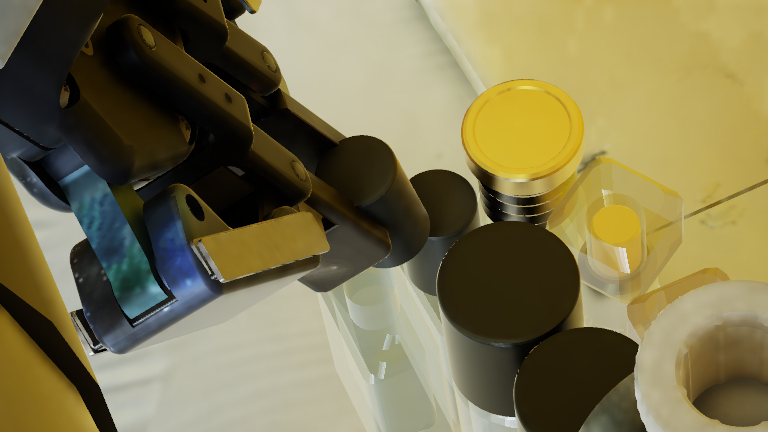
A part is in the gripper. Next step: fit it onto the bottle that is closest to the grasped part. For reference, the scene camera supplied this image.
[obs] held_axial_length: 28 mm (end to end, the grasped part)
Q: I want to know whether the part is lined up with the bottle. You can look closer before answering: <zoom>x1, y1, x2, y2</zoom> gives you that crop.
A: <zoom>290, 150, 490, 350</zoom>
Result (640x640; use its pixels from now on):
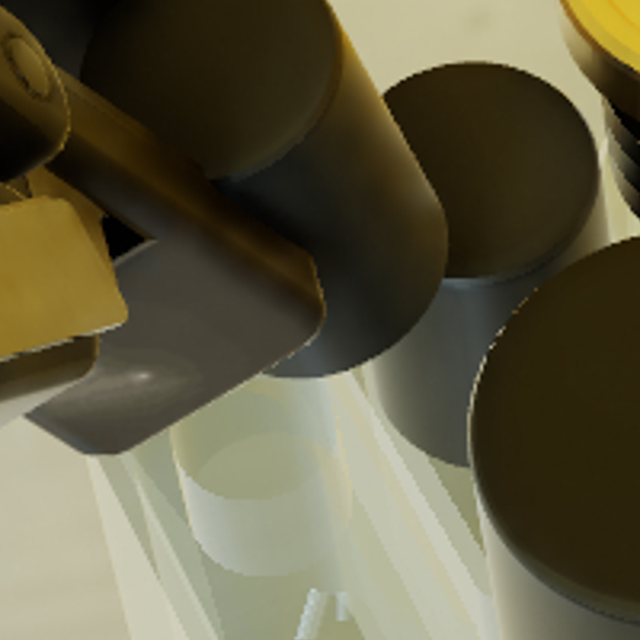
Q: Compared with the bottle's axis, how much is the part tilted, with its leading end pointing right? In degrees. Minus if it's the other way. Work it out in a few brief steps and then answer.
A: Leading end at [319, 262]
20 mm back along its center line: [237, 120]
If it were straight, that would be at [290, 114]
The difference has a component of 53.4 px left
At about 14.31 px/mm, that's 53.4 / 14.31 = 3.7 mm
Its top leans asin(3.7 / 20) = 11° that way, so its leading end points right
Final answer: 11
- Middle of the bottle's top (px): [254, 427]
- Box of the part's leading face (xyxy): [193, 147, 447, 378]
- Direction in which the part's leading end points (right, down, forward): [0.29, 0.50, 0.82]
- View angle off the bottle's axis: 31 deg
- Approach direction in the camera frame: [0.10, 0.52, 0.85]
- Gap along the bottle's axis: 20.1 mm
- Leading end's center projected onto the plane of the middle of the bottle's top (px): [347, 403]
